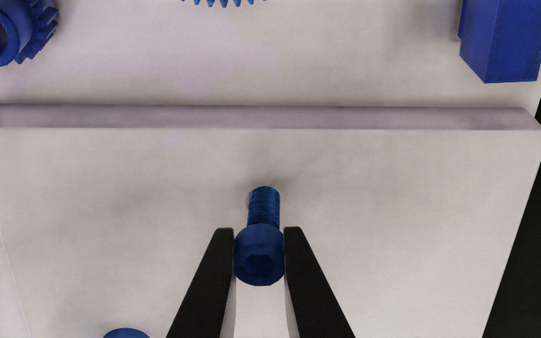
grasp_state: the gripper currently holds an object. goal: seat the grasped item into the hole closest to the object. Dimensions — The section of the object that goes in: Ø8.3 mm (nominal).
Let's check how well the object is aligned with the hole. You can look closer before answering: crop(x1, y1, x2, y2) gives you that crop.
crop(160, 130, 330, 300)
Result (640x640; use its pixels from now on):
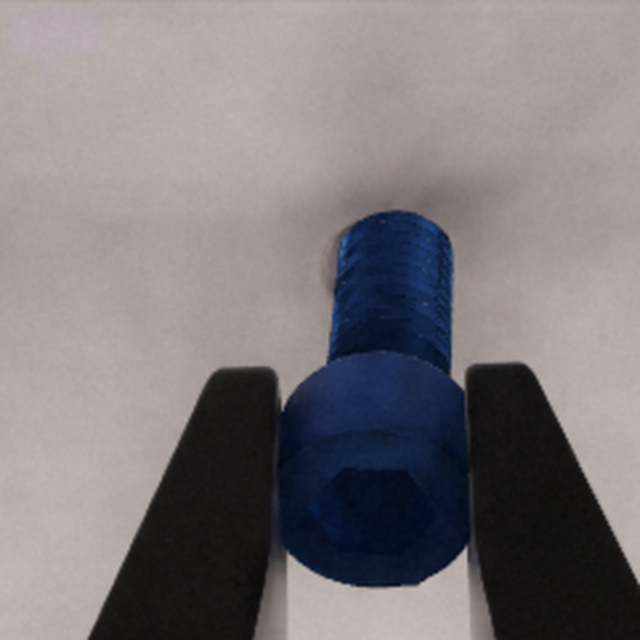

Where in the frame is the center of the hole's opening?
[387, 268]

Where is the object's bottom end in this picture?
[396, 254]

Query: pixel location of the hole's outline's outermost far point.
[390, 317]

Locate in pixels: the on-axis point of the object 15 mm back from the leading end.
[385, 382]

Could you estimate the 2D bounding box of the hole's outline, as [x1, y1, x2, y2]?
[326, 217, 447, 316]

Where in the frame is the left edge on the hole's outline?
[325, 271]

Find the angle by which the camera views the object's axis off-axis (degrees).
34°

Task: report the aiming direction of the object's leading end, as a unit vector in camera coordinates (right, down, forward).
[0.04, -0.51, 0.86]

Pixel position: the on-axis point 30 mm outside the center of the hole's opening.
[403, 548]

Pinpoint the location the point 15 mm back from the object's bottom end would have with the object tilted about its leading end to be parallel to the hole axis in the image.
[405, 387]

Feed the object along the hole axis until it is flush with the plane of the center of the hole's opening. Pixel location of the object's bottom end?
[394, 219]

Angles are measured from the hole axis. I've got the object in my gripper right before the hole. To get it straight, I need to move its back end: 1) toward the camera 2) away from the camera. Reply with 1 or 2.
2

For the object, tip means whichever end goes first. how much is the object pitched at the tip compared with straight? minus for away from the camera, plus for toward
-2°

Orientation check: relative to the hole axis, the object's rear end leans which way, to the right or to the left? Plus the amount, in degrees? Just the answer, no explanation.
left, 5°

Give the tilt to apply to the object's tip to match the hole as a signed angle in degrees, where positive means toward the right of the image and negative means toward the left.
-5°

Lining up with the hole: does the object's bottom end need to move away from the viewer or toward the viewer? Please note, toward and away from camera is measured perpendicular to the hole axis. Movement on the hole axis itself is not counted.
away

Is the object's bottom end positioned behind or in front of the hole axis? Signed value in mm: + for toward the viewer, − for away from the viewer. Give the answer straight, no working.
+4.3

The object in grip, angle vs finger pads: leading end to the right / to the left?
right

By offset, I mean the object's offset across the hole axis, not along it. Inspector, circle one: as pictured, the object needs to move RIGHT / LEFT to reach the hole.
Left

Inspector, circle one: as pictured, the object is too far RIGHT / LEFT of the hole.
Right
